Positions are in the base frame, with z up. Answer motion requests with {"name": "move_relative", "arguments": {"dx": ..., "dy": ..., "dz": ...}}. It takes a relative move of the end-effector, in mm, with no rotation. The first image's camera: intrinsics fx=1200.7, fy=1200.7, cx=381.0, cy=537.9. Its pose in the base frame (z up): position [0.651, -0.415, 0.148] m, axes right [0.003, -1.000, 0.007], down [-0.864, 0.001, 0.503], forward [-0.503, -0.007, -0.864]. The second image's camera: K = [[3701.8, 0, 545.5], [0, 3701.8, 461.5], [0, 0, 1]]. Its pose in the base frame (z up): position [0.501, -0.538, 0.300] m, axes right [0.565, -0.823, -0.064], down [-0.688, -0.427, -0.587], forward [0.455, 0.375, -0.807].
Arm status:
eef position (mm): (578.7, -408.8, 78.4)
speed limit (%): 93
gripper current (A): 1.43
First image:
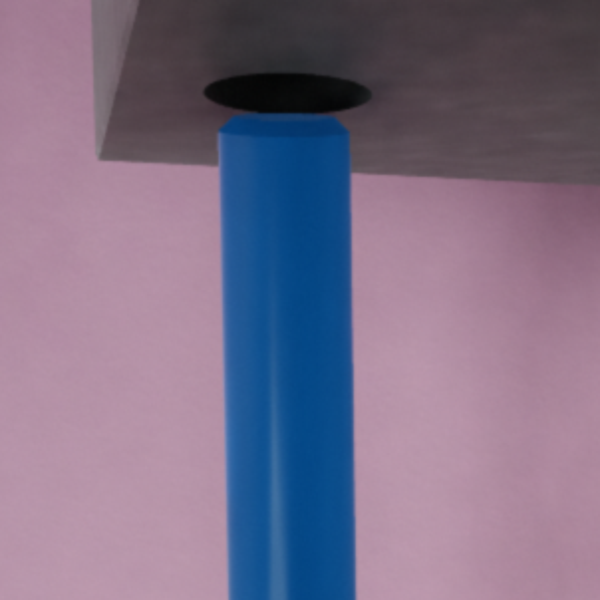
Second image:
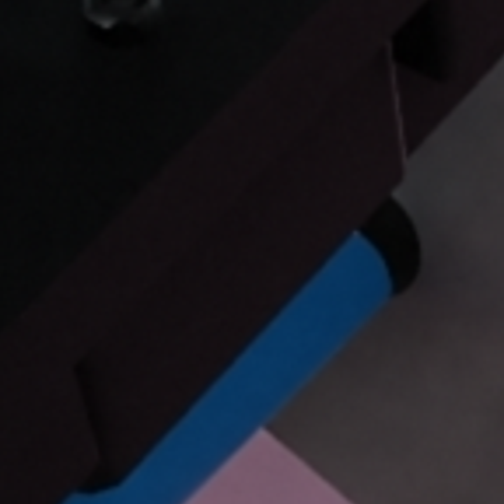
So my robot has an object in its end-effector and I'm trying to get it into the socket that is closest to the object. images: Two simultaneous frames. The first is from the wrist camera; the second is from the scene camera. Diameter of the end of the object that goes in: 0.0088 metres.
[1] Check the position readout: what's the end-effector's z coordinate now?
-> 78.4 mm
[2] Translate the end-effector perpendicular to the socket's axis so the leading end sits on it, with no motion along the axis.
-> {"name": "move_relative", "arguments": {"dx": 0.6, "dy": -0.4, "dz": 1.5}}
